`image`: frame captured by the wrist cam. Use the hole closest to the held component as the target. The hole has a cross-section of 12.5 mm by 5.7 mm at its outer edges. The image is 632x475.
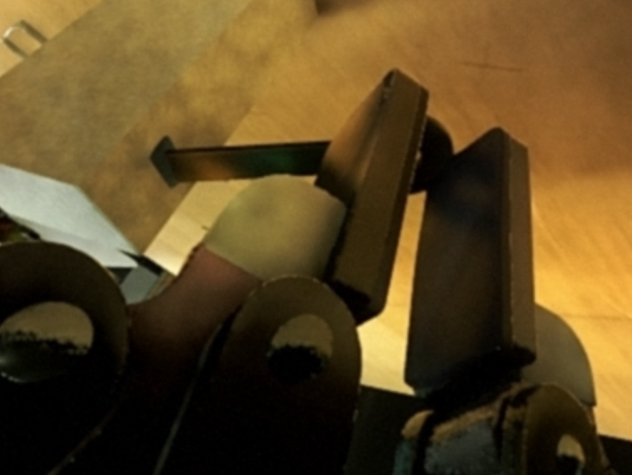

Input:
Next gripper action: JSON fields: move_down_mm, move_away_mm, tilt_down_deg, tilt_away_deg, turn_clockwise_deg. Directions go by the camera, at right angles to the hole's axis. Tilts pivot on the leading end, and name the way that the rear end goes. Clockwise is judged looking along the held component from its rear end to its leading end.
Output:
{"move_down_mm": -0.6, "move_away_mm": 2.3, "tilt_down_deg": 17, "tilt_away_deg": -6, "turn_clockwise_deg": -13}
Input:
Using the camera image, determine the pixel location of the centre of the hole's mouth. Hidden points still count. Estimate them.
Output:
(169, 163)
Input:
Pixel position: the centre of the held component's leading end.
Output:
(169, 167)
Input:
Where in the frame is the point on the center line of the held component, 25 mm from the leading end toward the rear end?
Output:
(298, 160)
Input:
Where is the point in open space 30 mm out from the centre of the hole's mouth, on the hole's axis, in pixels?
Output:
(306, 200)
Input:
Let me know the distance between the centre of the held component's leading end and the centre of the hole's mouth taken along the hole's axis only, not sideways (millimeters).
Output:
2.0
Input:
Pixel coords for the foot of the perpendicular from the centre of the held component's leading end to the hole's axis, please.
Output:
(178, 165)
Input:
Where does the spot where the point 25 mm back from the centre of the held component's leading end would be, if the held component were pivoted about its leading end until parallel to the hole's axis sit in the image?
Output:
(286, 199)
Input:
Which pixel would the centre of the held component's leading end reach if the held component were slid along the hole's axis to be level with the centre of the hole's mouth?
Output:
(160, 164)
